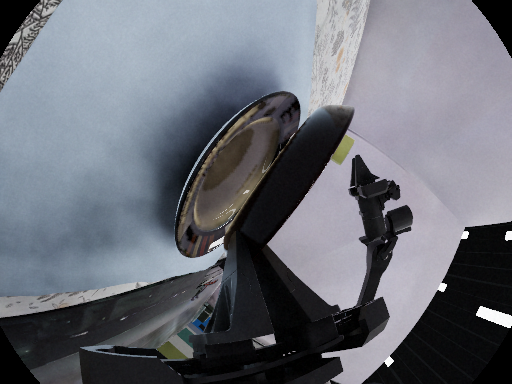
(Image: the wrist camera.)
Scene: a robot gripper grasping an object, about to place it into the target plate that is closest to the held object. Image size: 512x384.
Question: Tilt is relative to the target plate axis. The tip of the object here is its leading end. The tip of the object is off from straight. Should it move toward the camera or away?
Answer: away
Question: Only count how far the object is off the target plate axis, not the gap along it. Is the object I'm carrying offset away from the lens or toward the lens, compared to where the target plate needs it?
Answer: It's offset toward the lens.
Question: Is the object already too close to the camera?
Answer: Yes
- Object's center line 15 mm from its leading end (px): (282, 179)
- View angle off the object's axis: 87°
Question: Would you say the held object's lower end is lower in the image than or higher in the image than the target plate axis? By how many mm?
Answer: Higher, 21.1 mm
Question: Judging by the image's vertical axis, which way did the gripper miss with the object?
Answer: Up
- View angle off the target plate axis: 72°
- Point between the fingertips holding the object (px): (245, 233)
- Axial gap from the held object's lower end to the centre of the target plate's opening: 21.9 mm
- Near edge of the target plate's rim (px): (206, 160)
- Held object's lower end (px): (270, 171)
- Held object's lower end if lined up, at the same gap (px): (265, 191)
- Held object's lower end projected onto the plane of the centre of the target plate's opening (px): (253, 159)
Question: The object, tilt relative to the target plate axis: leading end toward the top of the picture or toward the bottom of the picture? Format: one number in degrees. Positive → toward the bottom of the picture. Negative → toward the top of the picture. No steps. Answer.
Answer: -2
